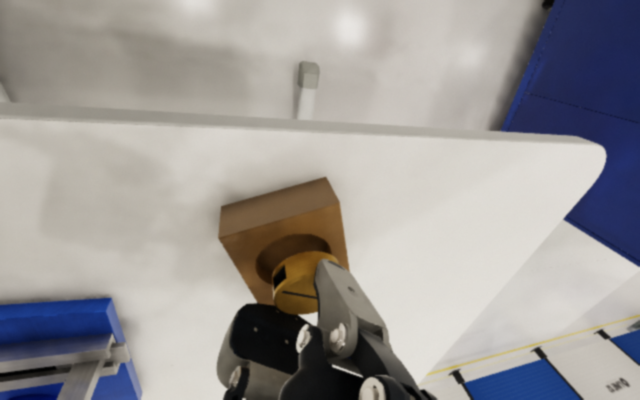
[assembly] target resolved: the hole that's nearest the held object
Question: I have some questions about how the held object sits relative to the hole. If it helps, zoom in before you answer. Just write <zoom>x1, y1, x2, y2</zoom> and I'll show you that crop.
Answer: <zoom>200, 180, 380, 360</zoom>
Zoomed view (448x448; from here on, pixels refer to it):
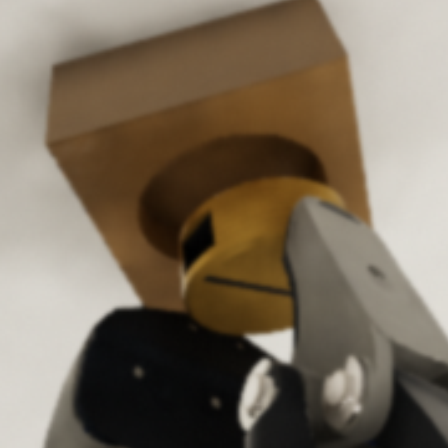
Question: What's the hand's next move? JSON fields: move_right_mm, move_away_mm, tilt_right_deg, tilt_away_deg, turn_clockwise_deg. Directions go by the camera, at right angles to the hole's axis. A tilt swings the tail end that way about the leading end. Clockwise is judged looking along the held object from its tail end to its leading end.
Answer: {"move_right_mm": -5.1, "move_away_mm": -3.5, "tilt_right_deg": 3, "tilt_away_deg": -3, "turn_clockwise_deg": 0}
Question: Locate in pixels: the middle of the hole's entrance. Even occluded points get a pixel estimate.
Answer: (236, 204)
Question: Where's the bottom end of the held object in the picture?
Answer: (264, 229)
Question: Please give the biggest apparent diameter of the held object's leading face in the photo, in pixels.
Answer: 170
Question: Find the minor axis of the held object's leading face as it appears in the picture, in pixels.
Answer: 97
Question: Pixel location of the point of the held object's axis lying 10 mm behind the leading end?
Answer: (271, 266)
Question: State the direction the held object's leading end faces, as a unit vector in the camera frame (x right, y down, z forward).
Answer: [-0.21, -0.63, 0.75]
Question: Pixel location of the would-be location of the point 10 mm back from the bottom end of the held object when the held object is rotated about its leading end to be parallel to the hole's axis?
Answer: (273, 264)
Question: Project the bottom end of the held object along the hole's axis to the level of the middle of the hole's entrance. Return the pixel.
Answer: (258, 208)
